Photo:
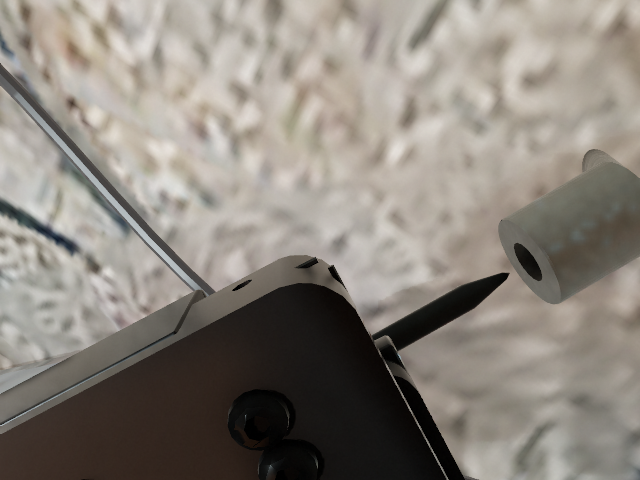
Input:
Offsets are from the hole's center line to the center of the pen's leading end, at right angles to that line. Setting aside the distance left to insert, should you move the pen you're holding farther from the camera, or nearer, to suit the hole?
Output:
Nearer

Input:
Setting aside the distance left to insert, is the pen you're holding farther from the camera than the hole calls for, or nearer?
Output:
Farther
